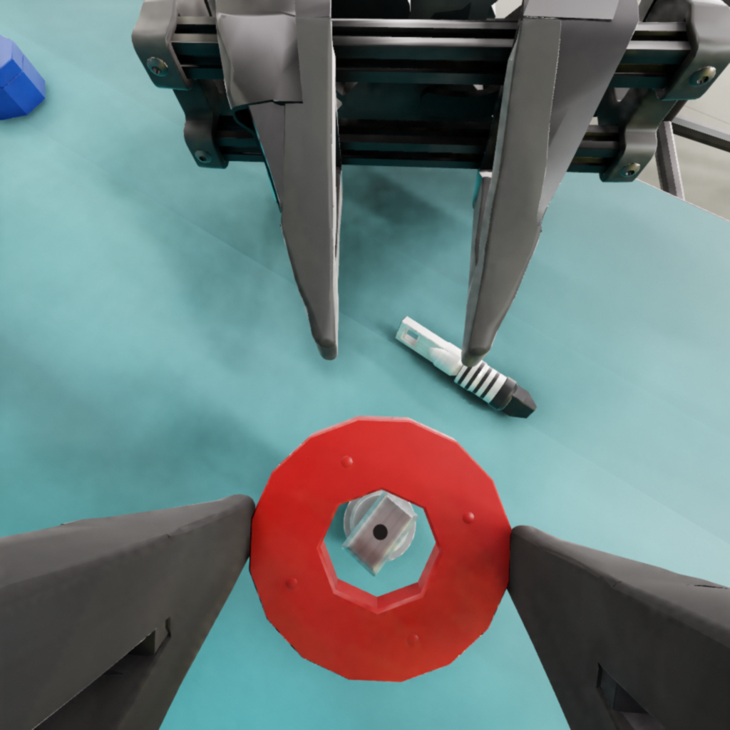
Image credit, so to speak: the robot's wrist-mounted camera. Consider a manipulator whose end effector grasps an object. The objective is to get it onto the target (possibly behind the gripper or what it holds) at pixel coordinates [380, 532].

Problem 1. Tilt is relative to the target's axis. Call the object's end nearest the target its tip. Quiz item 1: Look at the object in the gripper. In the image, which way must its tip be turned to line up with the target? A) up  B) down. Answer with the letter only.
B
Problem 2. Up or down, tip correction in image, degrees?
Down 18°
